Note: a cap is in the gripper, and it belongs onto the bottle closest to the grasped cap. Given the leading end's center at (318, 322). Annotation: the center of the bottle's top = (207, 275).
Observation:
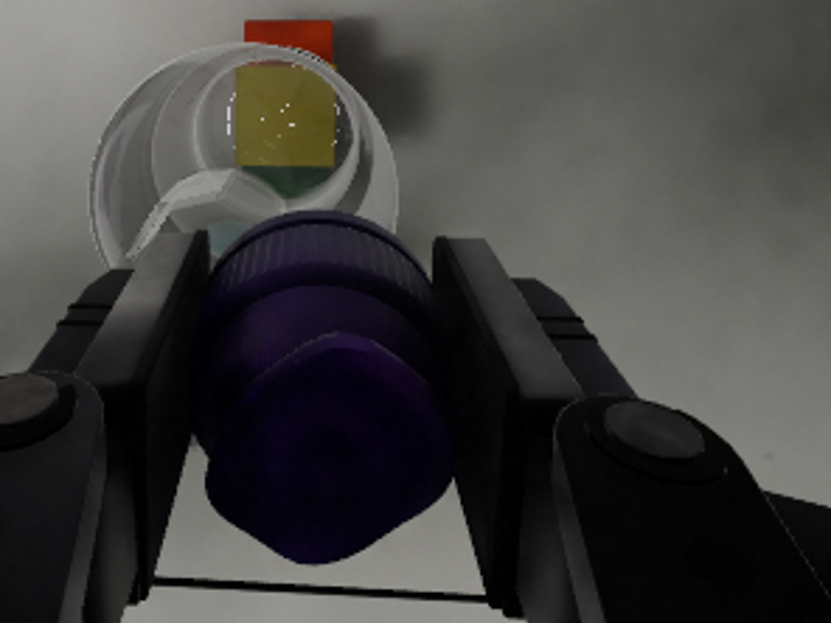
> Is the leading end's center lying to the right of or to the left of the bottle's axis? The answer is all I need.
right
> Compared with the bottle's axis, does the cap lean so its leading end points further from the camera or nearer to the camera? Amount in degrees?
nearer, 6 degrees
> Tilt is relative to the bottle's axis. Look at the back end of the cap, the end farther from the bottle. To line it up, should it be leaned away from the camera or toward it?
Toward it
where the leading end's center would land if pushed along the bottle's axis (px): (318, 287)
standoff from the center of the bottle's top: 14.0 mm
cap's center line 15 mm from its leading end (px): (319, 386)
